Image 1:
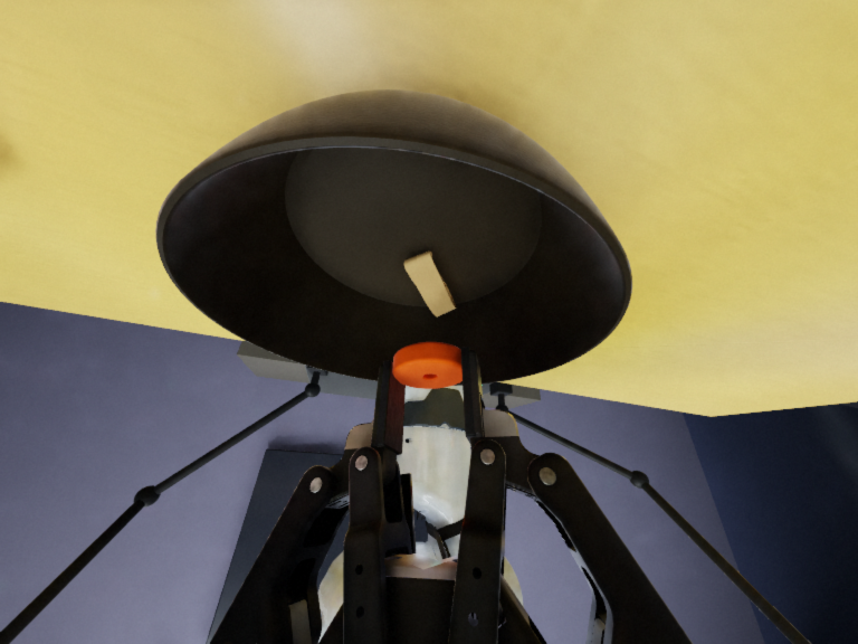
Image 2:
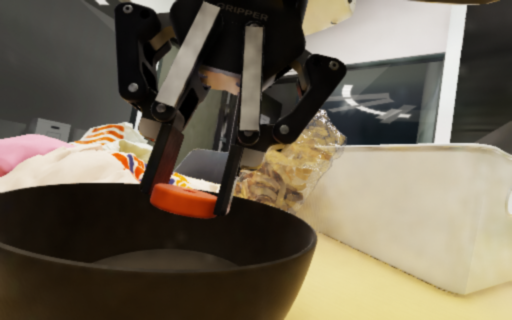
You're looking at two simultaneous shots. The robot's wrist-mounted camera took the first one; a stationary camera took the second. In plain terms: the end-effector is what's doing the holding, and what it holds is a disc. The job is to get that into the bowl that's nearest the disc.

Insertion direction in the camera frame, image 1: [0.06, -0.89, 0.46]

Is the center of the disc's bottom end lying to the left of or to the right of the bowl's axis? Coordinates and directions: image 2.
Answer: Right
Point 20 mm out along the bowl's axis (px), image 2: (188, 174)
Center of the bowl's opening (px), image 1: (403, 337)
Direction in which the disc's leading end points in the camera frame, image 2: [-0.26, 0.96, -0.11]
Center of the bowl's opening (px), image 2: (182, 205)

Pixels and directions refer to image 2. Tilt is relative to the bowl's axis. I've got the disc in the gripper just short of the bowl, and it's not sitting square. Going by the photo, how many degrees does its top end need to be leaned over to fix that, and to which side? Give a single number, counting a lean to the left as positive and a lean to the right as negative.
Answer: 7°

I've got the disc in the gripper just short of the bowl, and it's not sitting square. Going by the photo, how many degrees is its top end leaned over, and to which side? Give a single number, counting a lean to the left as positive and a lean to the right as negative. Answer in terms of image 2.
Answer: -7°
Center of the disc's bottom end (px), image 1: (430, 357)
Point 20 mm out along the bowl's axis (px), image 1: (398, 381)

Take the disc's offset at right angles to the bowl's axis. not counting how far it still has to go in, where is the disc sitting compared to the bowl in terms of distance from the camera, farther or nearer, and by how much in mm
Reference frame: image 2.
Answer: nearer, 21.4 mm

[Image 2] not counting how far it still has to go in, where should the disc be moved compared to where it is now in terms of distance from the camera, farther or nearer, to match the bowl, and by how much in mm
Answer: farther, 21.4 mm
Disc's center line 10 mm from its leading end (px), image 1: (430, 376)
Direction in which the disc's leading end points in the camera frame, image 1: [-0.01, -0.84, 0.54]
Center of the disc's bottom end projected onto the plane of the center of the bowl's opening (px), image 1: (430, 353)
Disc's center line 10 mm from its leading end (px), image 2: (189, 191)

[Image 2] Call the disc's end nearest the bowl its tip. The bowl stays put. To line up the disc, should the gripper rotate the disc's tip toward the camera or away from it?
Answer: Rotate the tip 2° away from the camera.

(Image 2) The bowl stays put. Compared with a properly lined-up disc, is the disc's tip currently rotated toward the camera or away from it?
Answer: The tip is rotated 2° toward the camera.
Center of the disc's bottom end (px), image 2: (184, 209)
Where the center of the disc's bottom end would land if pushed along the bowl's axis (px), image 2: (183, 213)

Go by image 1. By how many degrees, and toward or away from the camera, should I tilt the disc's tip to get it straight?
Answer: 6 degrees, toward the camera.

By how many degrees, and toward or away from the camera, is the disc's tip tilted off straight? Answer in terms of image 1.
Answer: 6 degrees, away from the camera.
